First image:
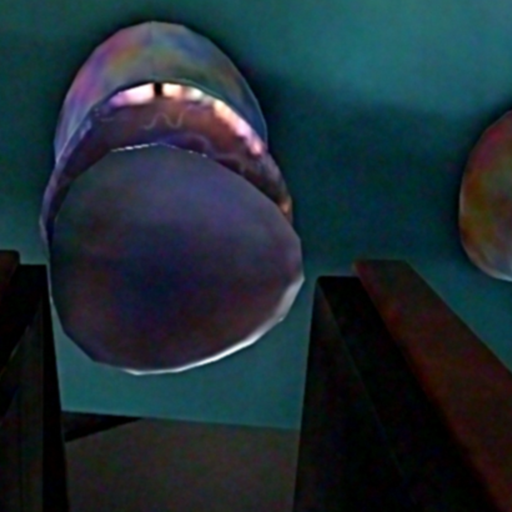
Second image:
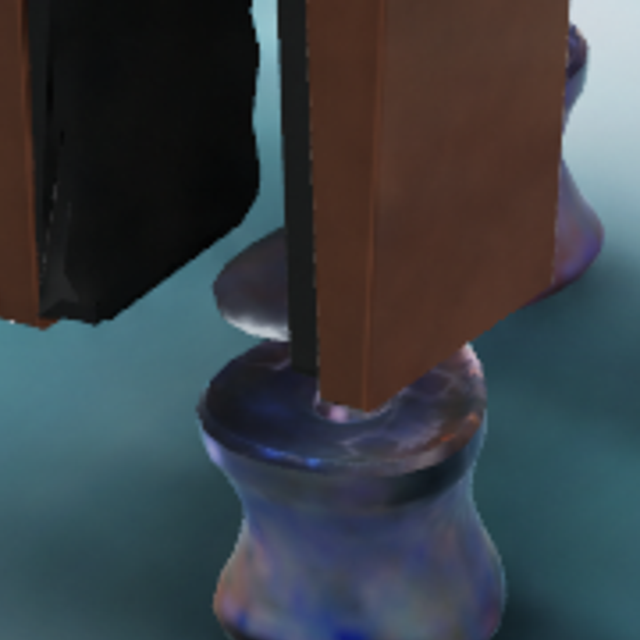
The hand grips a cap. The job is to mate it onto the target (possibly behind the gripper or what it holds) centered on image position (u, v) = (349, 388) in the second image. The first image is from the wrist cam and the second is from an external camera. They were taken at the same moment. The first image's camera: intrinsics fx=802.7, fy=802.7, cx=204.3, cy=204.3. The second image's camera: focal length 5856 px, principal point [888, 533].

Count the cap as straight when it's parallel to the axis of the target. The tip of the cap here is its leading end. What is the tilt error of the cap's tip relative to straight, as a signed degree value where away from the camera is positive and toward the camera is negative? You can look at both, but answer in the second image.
-4°

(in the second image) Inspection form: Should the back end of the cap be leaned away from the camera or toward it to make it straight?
The back end should be leaned 4° toward the camera.
